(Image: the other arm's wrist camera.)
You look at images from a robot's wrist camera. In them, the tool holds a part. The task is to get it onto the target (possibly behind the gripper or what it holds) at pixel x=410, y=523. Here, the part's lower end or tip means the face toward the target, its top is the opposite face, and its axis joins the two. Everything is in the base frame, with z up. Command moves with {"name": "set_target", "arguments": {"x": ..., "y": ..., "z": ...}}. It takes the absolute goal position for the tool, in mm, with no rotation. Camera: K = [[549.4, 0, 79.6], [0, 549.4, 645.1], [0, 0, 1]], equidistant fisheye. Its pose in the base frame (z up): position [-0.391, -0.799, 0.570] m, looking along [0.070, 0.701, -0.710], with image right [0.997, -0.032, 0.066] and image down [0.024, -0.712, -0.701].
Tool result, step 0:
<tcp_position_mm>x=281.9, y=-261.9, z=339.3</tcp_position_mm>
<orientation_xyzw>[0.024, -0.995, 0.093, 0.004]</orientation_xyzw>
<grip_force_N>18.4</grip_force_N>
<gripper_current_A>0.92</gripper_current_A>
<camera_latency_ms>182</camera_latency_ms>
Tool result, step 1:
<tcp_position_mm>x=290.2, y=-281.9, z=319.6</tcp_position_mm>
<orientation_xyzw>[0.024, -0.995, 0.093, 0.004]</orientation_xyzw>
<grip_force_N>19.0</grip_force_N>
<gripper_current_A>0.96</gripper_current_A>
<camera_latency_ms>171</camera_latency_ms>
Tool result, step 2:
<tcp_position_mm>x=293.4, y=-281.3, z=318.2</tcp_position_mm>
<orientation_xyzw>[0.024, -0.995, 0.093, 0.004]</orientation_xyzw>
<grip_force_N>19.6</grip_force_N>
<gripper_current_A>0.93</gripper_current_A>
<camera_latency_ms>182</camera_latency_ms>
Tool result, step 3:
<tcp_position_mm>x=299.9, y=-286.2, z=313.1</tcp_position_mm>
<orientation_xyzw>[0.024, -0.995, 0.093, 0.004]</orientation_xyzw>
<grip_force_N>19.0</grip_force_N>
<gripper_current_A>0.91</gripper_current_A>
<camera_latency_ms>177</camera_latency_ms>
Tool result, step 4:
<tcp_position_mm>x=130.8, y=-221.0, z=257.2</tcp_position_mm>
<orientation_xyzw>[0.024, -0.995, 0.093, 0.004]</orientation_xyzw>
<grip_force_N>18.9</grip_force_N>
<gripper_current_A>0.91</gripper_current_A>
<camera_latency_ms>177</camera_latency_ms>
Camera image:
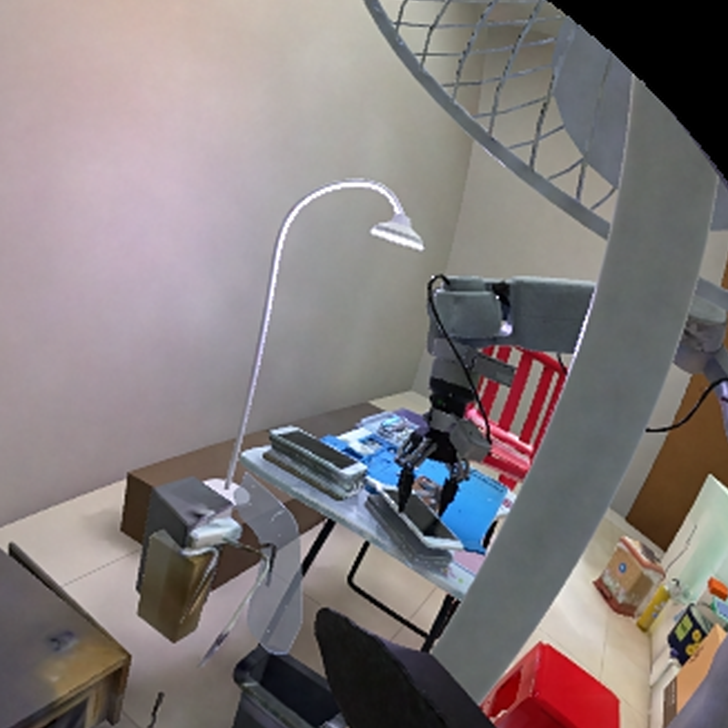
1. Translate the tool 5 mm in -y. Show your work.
Now at x=130.8, y=-221.0, z=257.2
Move by x=0.0, y=-5.0, z=0.0
x: 130.8 + 0.0 = 130.8
y: -221.0 - 5.0 = -226.0
z: 257.2 + 0.0 = 257.2
Final answer: {"name": "set_target", "arguments": {"x": 130.8, "y": -226.0, "z": 257.2}}
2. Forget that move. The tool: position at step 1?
x=290.2, y=-281.9, z=319.6
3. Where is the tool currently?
x=130.8, y=-221.0, z=257.2
